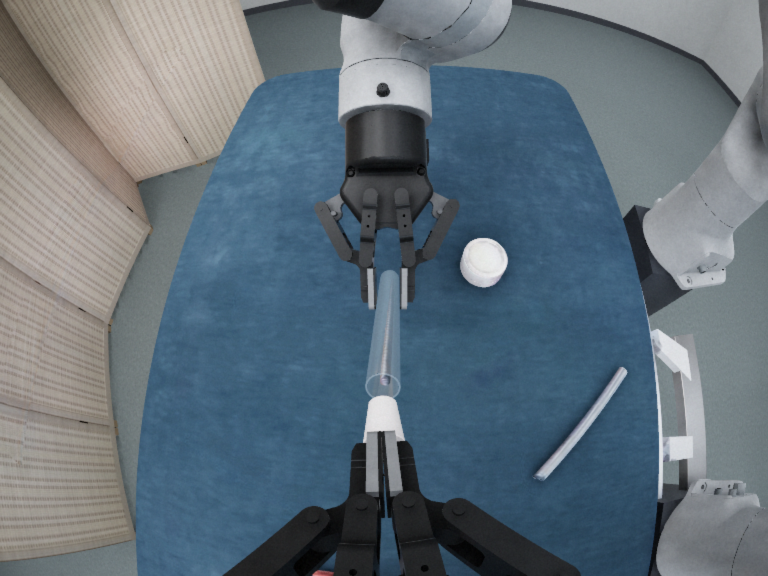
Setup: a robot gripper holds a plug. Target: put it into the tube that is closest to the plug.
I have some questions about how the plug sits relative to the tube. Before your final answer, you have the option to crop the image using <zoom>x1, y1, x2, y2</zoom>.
<zoom>320, 320, 440, 440</zoom>
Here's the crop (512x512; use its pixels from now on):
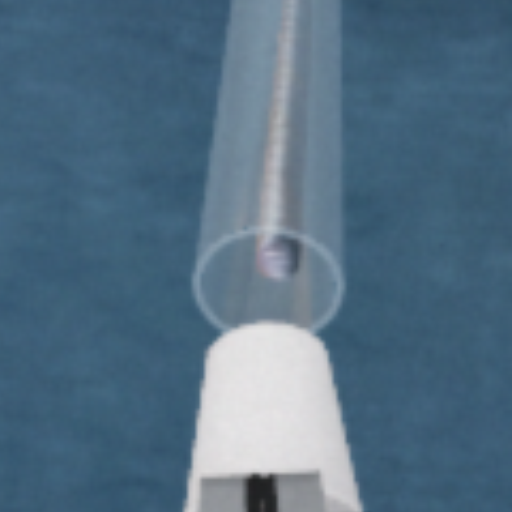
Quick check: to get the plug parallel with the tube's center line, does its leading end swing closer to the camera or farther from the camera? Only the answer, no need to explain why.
Farther
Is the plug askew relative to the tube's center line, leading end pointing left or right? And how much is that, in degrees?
Left, 4°
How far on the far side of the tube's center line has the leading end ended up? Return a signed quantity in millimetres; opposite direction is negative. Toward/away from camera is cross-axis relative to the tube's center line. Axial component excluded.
-4.1
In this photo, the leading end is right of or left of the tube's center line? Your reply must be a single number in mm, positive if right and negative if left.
0.3
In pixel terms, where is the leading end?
(267, 354)
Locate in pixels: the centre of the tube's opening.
(268, 289)
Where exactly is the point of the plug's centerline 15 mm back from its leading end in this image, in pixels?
(270, 453)
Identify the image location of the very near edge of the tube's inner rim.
(271, 235)
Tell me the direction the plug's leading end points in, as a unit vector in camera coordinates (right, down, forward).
[-0.03, -0.58, 0.82]
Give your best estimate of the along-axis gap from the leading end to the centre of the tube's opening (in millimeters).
19.2 mm
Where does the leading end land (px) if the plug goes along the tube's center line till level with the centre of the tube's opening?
(271, 266)
